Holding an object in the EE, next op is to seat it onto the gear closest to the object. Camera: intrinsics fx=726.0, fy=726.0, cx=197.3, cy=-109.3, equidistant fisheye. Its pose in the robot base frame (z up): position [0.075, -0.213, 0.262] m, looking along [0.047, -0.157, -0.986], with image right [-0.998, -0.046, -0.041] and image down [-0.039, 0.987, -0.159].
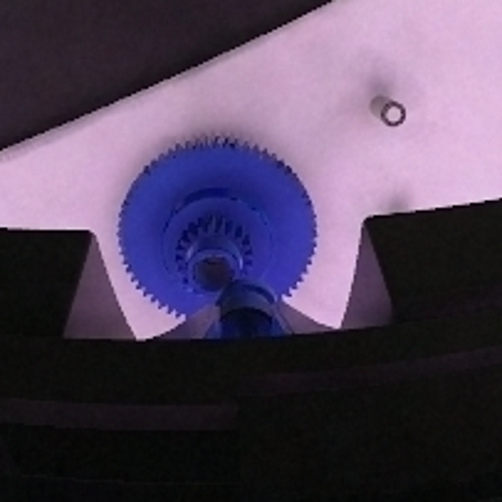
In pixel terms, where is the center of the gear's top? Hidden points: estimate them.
[213, 273]
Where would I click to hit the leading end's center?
[245, 304]
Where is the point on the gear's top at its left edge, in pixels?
[184, 272]
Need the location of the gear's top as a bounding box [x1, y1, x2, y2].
[184, 247, 241, 298]
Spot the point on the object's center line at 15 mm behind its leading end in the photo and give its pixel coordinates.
[246, 334]
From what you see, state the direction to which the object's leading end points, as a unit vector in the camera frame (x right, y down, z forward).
[0.06, 0.10, 0.99]
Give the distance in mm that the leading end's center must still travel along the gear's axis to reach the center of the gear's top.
26.0 mm
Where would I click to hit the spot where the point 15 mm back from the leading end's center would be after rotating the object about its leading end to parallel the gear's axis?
[247, 330]
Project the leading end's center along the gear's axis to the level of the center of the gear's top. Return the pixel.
[243, 267]
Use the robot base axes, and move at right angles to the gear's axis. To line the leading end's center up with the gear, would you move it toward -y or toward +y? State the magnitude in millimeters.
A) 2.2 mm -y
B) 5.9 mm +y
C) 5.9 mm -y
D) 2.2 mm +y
D
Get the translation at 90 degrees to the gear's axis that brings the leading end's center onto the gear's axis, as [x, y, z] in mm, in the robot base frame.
[8.0, 2.2, 0.0]
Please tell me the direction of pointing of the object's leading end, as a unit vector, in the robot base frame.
[-0.01, -0.06, -1.00]
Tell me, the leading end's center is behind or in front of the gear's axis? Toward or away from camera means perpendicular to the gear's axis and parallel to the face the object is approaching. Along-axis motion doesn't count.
In front
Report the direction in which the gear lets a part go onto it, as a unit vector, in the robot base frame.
[0.00, 0.00, -1.00]
